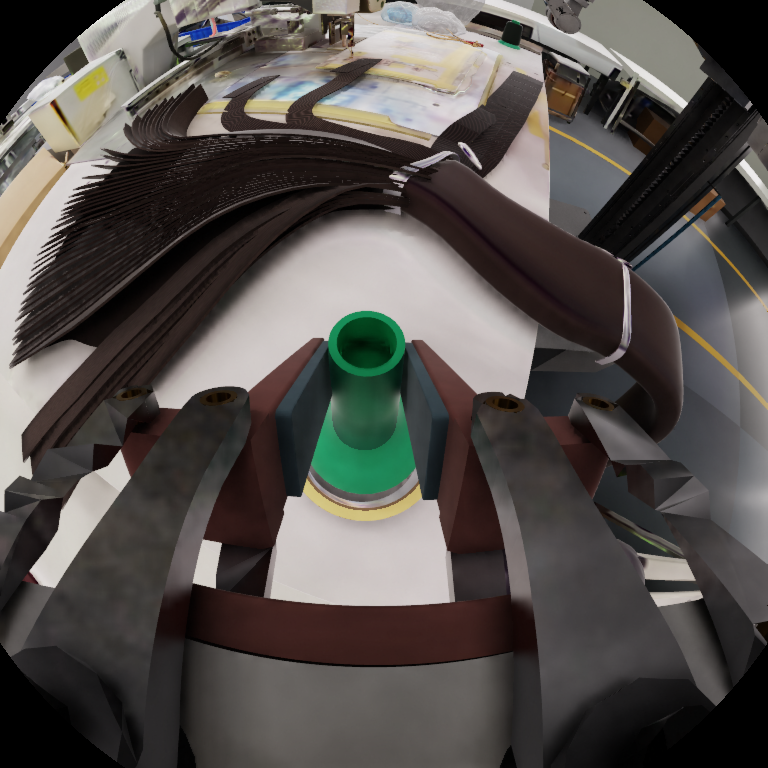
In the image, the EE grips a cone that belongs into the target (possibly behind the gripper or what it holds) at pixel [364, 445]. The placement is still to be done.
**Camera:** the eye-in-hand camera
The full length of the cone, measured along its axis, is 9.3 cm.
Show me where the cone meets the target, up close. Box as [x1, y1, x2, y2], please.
[210, 280, 520, 590]
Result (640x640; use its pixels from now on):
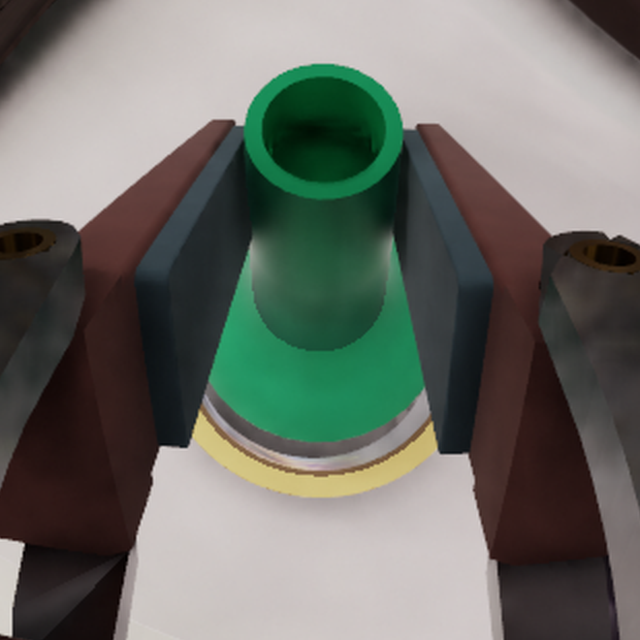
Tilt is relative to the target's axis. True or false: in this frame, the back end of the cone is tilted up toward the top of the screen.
True
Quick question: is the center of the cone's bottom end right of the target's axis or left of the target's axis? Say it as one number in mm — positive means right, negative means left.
0
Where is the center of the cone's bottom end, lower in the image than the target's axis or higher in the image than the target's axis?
higher
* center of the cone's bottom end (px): [318, 314]
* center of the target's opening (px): [318, 341]
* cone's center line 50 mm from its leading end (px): [321, 248]
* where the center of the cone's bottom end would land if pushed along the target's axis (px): [318, 319]
